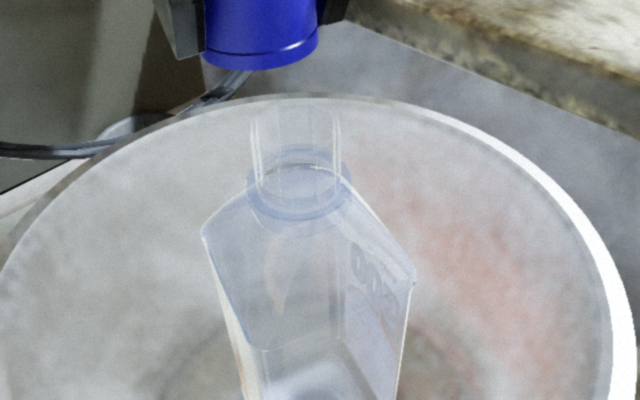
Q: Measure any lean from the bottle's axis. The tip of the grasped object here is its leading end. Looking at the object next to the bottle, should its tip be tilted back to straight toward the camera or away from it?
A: Its tip should be tilted back away from the camera.

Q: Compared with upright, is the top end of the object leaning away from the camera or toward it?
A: away

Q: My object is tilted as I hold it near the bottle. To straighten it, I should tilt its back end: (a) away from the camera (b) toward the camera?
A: b

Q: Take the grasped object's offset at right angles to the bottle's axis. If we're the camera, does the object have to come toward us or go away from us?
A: toward us

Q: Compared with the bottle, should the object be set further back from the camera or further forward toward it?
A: Further forward

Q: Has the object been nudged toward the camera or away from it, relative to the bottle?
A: Away from it

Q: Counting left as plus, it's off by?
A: 7 mm

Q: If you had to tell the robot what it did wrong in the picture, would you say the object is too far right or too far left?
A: I'd say it's too far left.

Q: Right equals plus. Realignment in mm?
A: 7 mm
